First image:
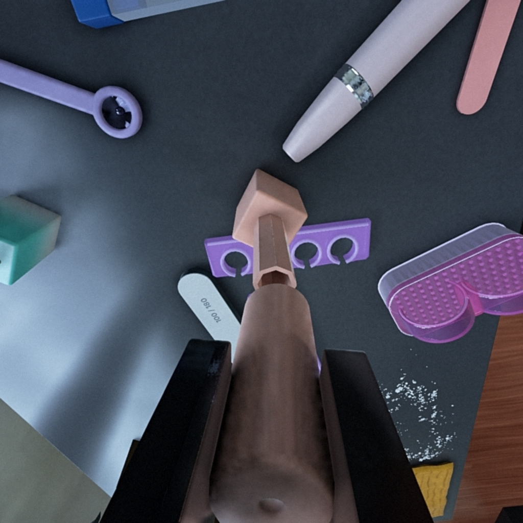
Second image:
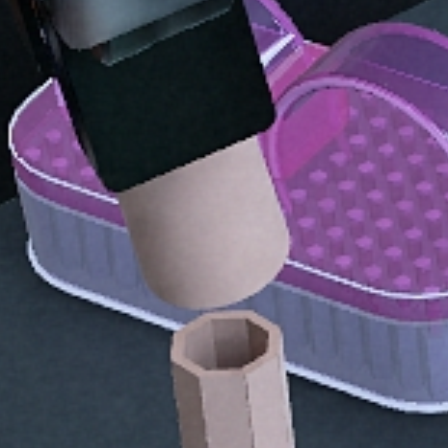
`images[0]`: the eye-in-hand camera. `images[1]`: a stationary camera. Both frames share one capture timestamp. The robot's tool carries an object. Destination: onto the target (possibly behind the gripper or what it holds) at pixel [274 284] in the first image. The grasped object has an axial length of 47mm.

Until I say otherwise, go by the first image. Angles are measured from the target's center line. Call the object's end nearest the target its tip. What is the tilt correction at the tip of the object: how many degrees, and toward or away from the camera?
11° toward the camera
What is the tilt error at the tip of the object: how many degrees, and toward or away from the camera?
11° away from the camera
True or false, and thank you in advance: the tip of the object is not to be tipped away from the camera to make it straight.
True
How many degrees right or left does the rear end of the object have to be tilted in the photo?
3° right.
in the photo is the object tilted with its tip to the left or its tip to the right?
right
